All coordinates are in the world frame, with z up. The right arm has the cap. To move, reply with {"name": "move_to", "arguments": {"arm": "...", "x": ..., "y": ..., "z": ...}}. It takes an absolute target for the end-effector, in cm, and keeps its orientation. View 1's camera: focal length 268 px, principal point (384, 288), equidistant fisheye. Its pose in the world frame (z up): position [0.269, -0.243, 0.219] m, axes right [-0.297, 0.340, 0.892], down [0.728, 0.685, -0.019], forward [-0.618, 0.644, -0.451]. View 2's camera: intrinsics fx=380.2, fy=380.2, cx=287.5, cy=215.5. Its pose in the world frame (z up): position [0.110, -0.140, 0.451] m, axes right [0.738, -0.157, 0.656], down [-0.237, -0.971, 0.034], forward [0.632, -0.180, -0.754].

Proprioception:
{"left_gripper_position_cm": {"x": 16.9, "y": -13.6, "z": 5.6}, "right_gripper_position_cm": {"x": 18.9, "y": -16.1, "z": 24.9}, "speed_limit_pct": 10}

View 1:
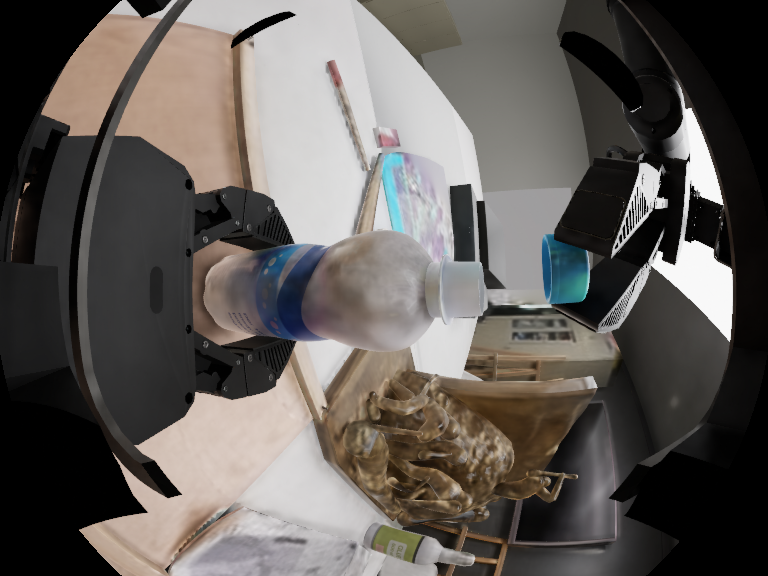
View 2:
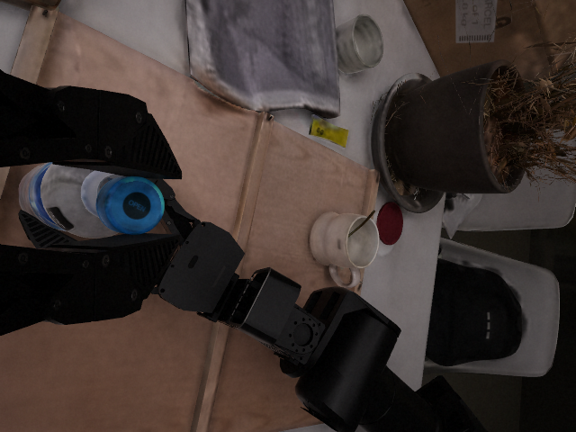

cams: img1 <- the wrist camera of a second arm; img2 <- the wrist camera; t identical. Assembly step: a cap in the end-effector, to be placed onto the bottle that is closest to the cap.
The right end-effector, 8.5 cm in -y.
{"name": "move_to", "arguments": {"arm": "right", "x": 18.9, "y": -24.6, "z": 24.9}}
